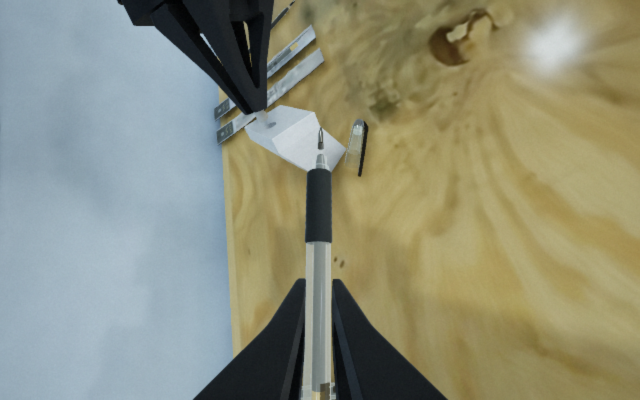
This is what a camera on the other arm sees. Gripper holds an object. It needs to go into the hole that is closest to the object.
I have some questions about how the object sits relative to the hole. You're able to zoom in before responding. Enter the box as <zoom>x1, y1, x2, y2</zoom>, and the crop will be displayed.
<zoom>250, 70, 350, 170</zoom>
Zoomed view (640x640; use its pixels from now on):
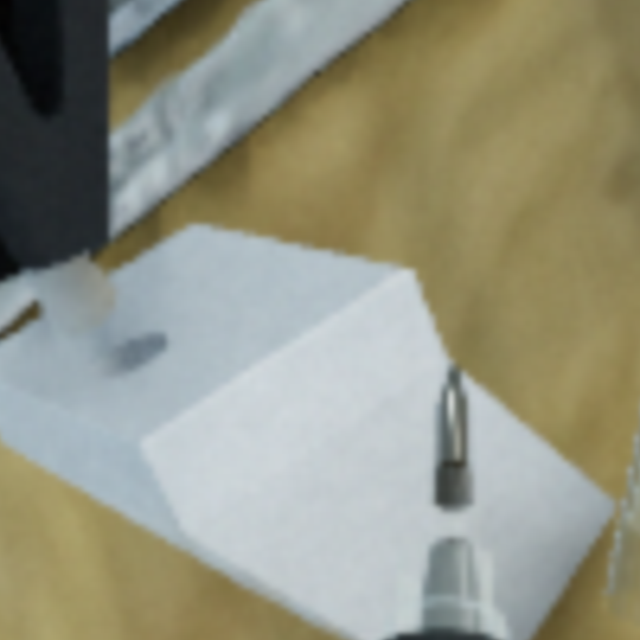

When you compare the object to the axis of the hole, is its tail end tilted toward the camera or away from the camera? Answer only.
Toward

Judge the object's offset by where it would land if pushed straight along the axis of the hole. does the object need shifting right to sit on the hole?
yes

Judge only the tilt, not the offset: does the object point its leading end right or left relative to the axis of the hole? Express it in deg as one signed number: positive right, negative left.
10
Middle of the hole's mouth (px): (129, 356)
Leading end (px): (87, 310)
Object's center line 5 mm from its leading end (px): (63, 279)
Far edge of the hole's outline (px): (123, 343)
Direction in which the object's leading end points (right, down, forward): [0.43, 0.52, 0.74]

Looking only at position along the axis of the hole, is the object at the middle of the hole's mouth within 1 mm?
No
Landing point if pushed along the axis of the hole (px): (114, 362)
